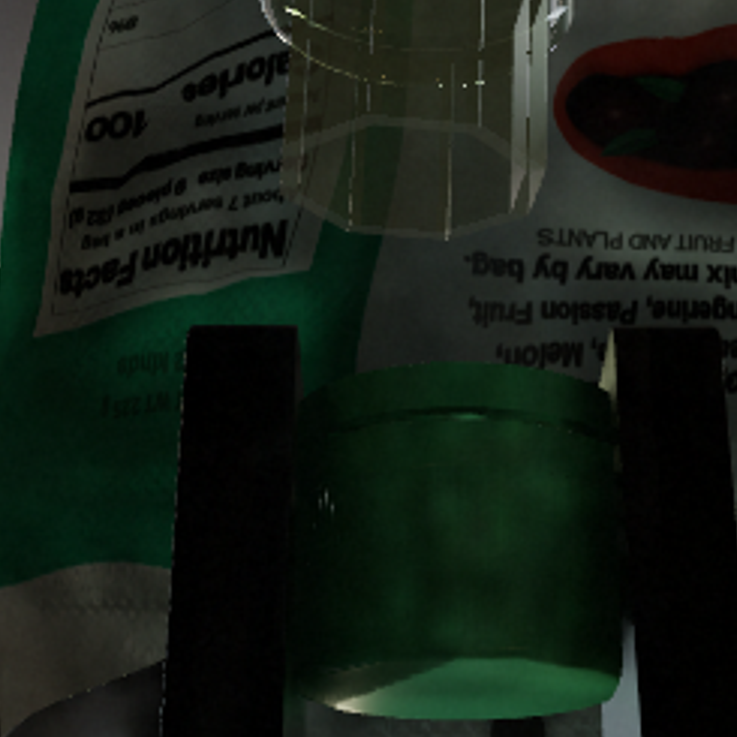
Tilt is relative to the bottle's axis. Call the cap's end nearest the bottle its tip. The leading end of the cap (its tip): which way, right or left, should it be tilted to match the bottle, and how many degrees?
Right, 2°
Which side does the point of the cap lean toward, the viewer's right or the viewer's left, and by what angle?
The viewer's left, 2°
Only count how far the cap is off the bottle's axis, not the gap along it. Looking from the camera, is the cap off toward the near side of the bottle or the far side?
Far side
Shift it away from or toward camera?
Toward
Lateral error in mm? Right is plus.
4.3 mm
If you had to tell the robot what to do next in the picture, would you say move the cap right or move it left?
I'd say move it left.
